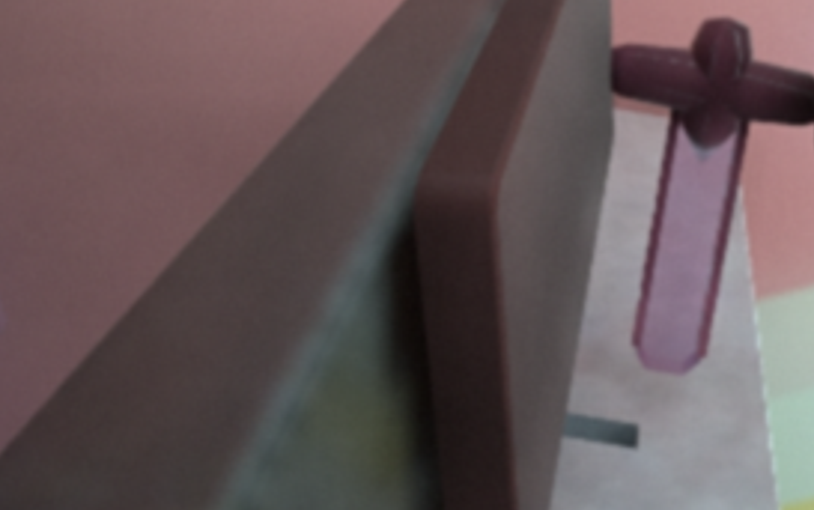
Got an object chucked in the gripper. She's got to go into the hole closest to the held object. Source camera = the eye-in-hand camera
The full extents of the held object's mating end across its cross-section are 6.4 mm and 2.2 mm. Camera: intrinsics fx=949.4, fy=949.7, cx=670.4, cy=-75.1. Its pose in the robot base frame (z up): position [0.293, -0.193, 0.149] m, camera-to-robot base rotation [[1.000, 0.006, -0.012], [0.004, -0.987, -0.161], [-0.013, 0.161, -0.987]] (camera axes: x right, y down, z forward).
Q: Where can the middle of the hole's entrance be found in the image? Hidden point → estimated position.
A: [596, 429]
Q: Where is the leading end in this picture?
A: [664, 365]
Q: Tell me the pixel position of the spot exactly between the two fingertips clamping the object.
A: [716, 13]
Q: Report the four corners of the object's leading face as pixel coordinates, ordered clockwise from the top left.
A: [633, 353], [696, 363], [697, 377], [632, 367]
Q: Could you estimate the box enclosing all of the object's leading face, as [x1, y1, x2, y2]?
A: [632, 353, 697, 377]
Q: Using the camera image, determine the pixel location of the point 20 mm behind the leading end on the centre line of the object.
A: [704, 148]
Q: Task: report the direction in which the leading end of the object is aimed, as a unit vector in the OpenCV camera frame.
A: [-0.16, 0.97, 0.16]
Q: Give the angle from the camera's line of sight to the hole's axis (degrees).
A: 52.5
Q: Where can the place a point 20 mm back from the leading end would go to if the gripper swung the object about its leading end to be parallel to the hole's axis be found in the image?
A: [706, 148]
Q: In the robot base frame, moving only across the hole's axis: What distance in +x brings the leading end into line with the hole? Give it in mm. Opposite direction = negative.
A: -4.9
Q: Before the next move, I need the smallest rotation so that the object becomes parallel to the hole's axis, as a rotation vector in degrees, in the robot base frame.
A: [0, 0, -1]
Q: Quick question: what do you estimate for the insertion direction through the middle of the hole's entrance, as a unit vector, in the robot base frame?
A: [-0.17, -0.99, 0.00]
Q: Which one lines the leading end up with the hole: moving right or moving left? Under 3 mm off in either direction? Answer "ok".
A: left
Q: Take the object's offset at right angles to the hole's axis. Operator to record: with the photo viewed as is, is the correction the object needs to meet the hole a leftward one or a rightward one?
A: Leftward
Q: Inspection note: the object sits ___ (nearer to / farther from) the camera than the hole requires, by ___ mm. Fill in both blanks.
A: Farther from, 3.8 mm
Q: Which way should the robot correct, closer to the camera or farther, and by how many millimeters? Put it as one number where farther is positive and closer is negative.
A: -3.8 mm
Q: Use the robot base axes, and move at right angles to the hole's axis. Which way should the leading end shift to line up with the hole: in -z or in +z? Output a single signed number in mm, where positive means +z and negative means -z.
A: 3.5
